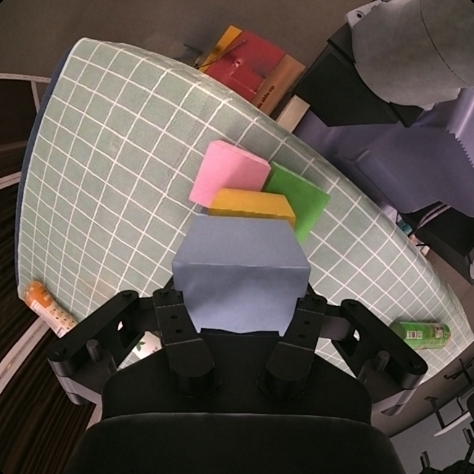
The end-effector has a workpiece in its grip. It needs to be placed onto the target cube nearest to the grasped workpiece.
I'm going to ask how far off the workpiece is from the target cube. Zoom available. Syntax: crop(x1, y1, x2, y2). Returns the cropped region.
crop(150, 170, 310, 330)
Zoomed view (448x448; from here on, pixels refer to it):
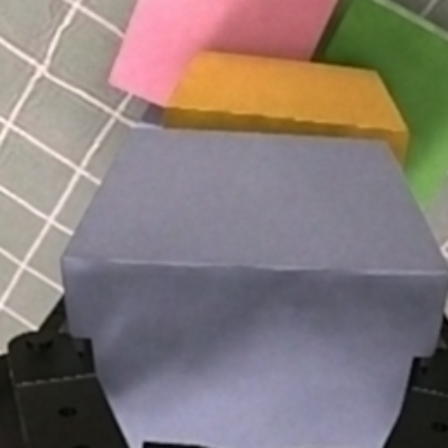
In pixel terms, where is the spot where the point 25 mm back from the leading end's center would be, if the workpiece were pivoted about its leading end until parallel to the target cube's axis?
(250, 293)
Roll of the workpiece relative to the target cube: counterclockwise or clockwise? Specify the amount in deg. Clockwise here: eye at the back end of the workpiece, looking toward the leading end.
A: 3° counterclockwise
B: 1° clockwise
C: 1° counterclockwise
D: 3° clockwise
A
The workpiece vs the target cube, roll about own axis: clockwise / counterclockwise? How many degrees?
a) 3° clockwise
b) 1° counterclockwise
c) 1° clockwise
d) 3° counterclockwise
d
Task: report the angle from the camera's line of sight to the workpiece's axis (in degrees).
29
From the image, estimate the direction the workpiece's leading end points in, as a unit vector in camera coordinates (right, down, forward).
[0.03, -0.41, 0.91]
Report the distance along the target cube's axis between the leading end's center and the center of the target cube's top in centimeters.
0.9 cm
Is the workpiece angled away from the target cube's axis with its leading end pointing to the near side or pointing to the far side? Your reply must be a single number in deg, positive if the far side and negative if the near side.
0
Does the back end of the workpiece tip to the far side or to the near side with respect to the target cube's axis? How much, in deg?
0°
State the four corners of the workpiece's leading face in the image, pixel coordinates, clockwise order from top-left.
(131, 126), (389, 138), (358, 343), (140, 332)
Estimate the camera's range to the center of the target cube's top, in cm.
19.4 cm
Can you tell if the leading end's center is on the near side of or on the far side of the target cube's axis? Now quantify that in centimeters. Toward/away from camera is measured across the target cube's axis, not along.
0.1 cm to the far side
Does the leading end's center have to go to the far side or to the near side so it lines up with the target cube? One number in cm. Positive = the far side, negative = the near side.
-0.1
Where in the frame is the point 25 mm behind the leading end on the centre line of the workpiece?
(253, 292)
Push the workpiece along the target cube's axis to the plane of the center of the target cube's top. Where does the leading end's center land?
(255, 230)
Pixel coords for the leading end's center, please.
(254, 244)
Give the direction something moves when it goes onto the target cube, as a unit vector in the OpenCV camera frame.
[0.05, -0.42, 0.91]
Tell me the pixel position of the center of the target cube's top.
(273, 229)
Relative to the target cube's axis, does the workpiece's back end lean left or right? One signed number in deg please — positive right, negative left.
1
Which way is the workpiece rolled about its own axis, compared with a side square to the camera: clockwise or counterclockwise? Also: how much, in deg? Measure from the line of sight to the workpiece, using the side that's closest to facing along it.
1° clockwise
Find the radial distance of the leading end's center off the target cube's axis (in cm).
0.5
